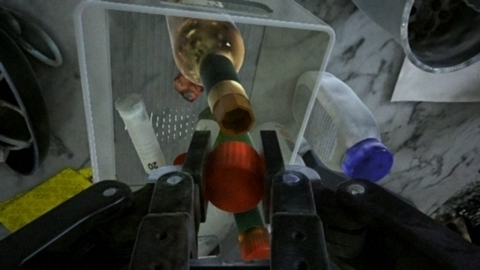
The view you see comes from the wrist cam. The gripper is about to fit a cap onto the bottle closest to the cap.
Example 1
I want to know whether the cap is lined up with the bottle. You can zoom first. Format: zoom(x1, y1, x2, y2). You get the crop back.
zoom(160, 90, 300, 230)
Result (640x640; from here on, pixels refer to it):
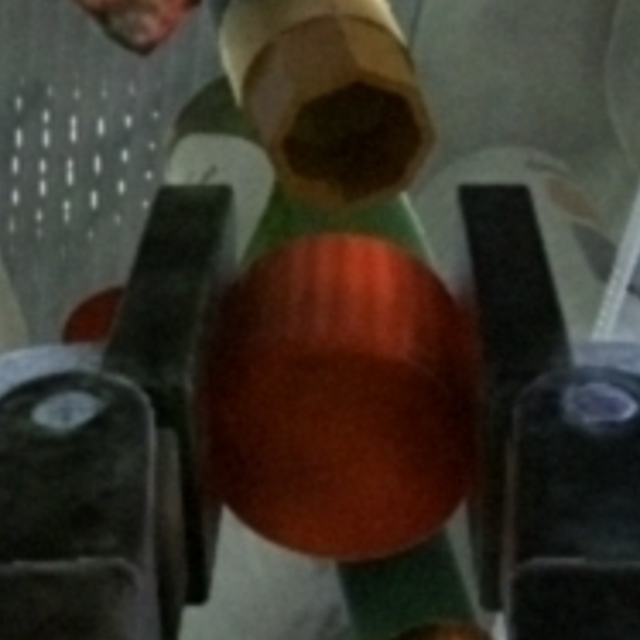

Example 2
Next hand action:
Swing the cap's tail end 8° right and 13° farther from the camera, pivoting on its leading end. Move the cap 7.5 mm right. Then slide it straight on.
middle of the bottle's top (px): [351, 144]
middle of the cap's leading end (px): [341, 338]
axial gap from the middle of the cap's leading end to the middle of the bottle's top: 27.5 mm
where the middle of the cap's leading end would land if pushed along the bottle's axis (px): [287, 171]
